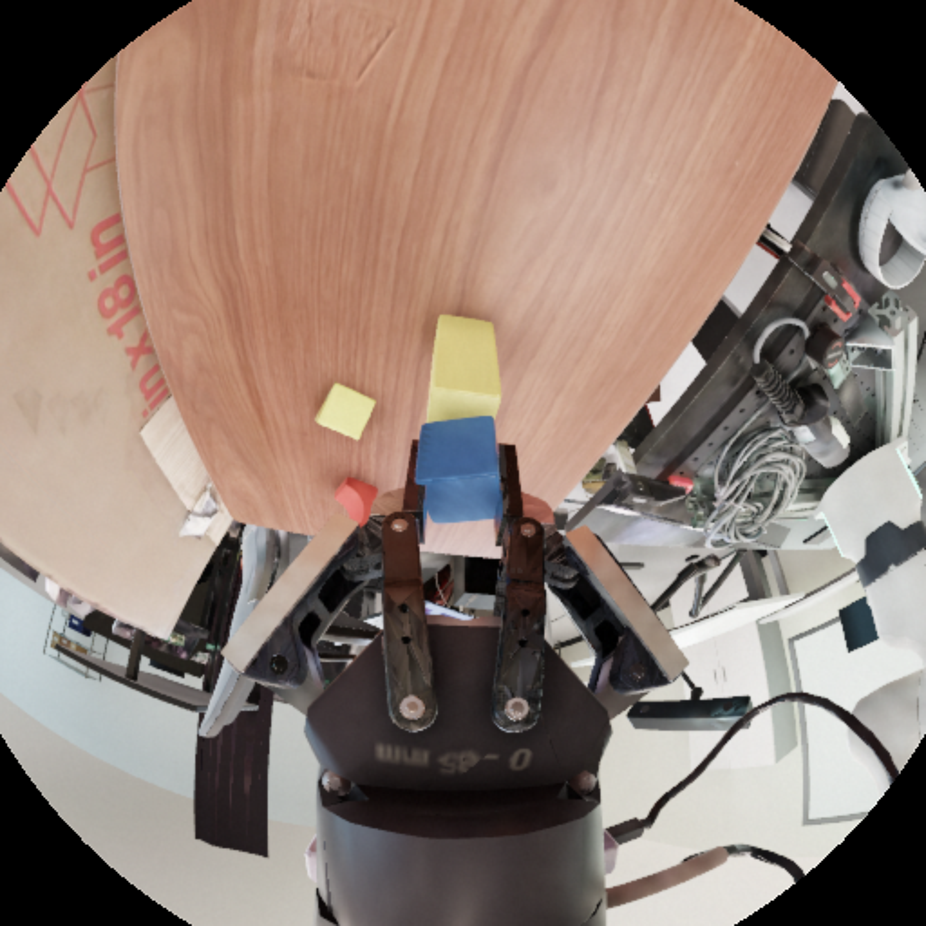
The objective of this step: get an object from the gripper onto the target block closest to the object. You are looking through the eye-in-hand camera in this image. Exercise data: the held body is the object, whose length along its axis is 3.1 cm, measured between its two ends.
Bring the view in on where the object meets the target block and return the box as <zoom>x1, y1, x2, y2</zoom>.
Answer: <zoom>380, 360, 570, 550</zoom>
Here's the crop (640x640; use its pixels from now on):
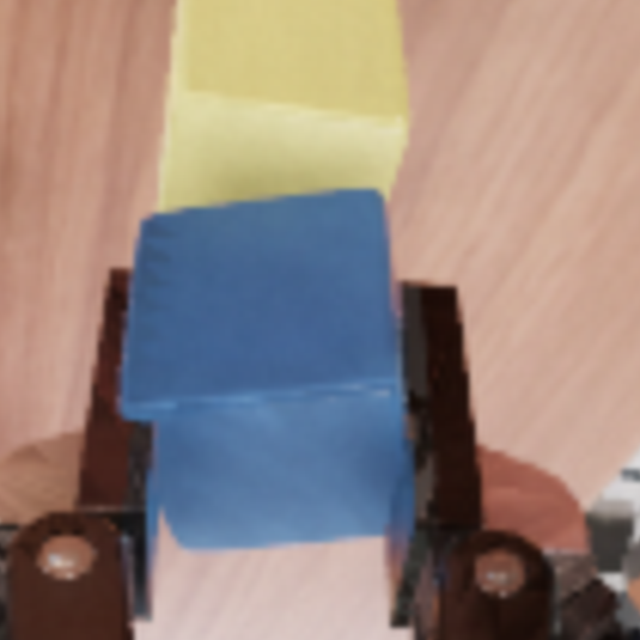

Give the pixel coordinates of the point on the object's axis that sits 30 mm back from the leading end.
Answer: (278, 474)

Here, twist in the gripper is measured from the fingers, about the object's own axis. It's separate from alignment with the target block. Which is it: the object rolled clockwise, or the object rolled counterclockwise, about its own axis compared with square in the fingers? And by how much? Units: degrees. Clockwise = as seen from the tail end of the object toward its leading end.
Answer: counterclockwise, 13°

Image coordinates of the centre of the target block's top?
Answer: (276, 196)

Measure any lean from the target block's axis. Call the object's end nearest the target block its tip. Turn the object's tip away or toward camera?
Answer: toward

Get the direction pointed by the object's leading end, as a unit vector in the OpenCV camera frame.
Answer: [0.00, -0.76, 0.65]

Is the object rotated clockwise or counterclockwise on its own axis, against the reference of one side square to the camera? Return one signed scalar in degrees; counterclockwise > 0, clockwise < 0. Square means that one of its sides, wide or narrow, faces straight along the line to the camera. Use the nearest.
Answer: 9

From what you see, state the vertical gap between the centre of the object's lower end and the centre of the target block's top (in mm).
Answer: 7.8 mm

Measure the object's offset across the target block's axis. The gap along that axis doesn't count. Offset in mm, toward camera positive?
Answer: -7.3 mm

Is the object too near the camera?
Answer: No

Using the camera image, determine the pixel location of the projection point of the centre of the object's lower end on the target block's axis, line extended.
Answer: (276, 241)

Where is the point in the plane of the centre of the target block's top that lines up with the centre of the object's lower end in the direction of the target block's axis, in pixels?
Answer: (278, 234)

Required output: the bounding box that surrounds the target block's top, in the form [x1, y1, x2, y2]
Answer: [151, 97, 416, 281]

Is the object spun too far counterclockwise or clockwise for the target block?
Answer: Counterclockwise

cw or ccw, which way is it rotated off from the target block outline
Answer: ccw

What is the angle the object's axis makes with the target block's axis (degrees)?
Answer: 3°
